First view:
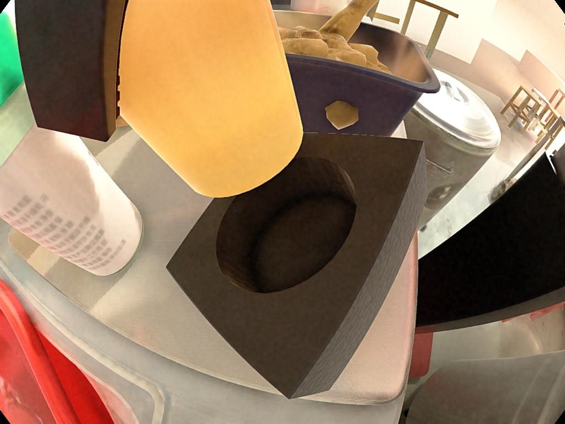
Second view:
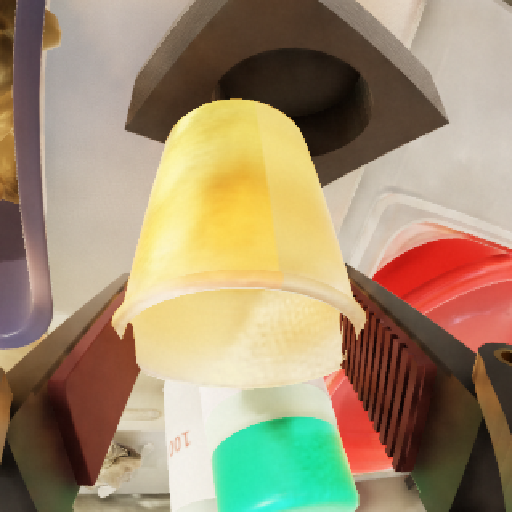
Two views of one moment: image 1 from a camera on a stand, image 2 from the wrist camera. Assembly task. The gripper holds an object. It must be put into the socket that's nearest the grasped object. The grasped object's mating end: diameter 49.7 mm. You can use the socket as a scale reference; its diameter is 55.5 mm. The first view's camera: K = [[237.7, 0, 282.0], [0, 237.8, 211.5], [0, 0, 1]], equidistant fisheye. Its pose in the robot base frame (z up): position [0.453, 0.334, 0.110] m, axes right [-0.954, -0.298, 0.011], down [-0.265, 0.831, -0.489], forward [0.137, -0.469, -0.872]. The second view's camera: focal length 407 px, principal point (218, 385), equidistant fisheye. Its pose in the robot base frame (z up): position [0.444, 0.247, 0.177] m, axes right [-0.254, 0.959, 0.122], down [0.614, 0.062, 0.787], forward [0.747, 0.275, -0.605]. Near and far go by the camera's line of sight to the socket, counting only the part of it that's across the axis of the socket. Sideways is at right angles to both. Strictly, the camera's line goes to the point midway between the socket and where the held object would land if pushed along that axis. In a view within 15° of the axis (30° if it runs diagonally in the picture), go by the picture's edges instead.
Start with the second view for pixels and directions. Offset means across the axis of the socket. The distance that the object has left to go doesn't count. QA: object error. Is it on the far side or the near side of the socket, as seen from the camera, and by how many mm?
Far side, 3.3 mm
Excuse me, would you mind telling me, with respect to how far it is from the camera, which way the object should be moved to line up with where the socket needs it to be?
Nearer the camera
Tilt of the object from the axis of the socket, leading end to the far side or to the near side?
far side
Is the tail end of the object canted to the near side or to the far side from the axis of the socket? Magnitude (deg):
10 degrees to the near side
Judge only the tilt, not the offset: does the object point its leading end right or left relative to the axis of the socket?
left
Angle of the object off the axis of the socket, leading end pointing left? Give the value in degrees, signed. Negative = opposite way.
+2
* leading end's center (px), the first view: (243, 151)
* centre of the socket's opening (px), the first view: (277, 214)
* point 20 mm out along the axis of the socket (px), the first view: (243, 177)
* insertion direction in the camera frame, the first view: [0.48, 0.56, 0.68]
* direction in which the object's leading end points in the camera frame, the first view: [0.32, 0.58, 0.75]
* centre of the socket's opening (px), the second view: (292, 110)
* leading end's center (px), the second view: (235, 153)
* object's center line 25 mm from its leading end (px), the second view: (236, 206)
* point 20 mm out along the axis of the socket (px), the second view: (296, 151)
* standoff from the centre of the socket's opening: 1.74 cm
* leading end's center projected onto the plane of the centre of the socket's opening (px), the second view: (235, 117)
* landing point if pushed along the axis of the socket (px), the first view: (268, 180)
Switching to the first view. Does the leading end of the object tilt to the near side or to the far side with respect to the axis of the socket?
far side
